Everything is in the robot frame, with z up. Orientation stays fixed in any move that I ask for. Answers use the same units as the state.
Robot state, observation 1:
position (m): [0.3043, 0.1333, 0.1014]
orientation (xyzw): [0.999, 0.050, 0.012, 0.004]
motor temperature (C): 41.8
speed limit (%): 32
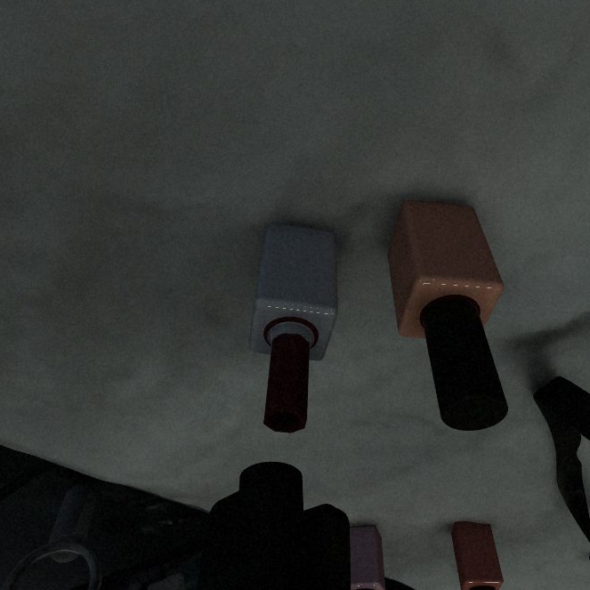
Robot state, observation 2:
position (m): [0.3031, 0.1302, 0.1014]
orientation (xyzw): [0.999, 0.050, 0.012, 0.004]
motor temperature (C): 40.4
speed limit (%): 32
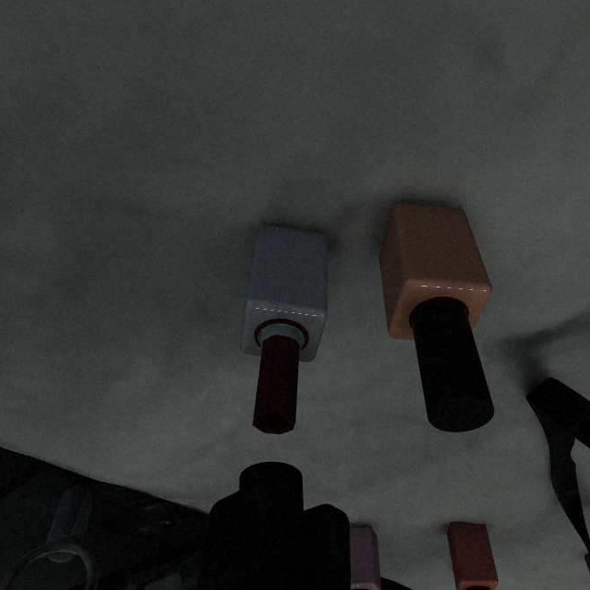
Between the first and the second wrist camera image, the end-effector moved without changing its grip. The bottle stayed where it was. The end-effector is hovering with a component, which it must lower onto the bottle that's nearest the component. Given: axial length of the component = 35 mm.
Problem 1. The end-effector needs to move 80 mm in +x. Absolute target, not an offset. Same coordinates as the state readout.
[0.3831, 0.1302, 0.1014]

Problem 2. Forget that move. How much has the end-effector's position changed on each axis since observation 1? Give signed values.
[-0.0012, -0.0031, 0.0000]

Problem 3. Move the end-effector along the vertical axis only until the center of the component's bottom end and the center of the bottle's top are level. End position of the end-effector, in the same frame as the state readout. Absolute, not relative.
[0.3031, 0.1302, 0.0873]
